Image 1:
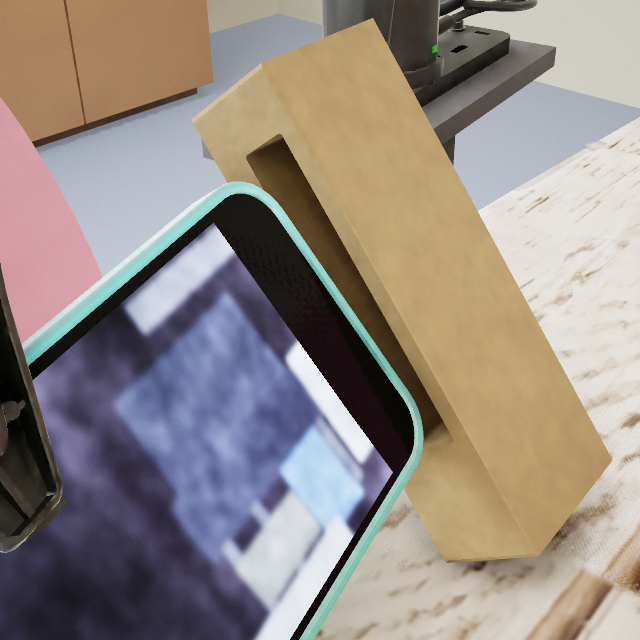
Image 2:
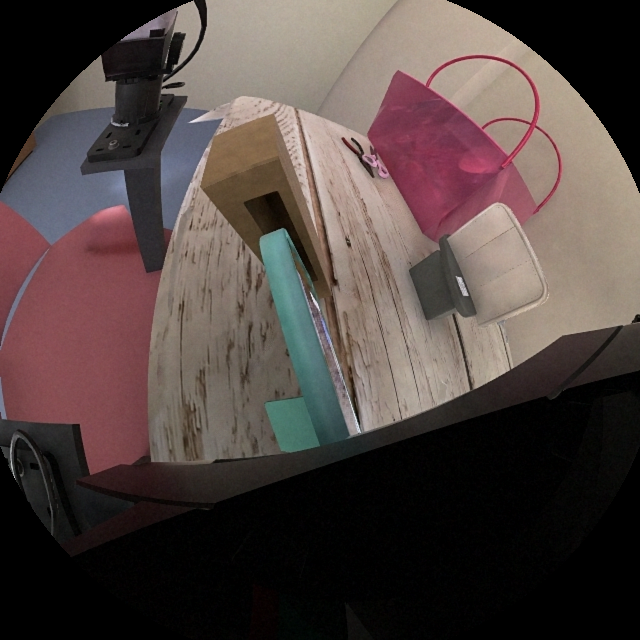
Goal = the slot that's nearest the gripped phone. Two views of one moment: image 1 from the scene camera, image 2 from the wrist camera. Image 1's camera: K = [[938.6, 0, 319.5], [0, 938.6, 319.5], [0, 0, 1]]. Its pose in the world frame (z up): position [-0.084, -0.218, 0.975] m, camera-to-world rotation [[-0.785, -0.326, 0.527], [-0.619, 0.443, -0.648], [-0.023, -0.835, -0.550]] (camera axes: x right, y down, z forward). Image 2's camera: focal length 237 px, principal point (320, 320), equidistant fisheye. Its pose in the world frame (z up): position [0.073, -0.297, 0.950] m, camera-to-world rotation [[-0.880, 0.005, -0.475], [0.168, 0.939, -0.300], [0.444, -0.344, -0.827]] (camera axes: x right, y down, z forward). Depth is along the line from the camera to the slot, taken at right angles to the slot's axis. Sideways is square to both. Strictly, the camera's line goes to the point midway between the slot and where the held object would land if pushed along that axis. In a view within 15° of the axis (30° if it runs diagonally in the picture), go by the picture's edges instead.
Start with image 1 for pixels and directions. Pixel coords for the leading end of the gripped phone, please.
(333, 308)
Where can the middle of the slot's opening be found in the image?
(349, 298)
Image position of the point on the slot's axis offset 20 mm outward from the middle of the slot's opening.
(295, 337)
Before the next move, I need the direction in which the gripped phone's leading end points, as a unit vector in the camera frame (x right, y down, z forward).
[0.46, -0.54, 0.70]
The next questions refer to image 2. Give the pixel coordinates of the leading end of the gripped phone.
(290, 259)
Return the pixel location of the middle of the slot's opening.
(289, 250)
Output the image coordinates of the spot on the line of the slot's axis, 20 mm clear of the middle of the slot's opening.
(294, 283)
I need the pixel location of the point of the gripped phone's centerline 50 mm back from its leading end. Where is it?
(320, 354)
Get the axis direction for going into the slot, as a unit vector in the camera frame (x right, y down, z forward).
[-0.17, -0.94, 0.30]
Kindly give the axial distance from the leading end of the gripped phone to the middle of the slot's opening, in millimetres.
5.6 mm
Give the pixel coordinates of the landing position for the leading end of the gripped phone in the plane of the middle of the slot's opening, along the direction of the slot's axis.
(289, 250)
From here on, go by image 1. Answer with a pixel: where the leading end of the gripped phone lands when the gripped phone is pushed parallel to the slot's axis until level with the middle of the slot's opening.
(348, 298)
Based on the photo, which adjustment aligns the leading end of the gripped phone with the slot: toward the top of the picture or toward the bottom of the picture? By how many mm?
down, 0.2 mm
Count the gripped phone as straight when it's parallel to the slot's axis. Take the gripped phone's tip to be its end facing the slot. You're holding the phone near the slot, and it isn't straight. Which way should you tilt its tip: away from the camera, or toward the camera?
toward
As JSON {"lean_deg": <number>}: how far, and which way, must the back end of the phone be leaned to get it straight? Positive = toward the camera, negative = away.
{"lean_deg": -5}
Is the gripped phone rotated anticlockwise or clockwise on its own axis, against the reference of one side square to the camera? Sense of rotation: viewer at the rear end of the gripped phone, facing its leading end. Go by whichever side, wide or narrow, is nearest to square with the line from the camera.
clockwise
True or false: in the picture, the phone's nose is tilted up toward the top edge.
True
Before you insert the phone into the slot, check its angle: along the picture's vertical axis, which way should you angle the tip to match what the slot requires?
Down
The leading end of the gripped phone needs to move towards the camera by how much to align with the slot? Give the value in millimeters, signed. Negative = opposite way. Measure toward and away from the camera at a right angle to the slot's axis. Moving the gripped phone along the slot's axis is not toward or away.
+0.2
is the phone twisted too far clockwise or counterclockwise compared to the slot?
clockwise
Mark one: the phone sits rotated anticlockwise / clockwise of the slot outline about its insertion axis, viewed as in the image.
clockwise
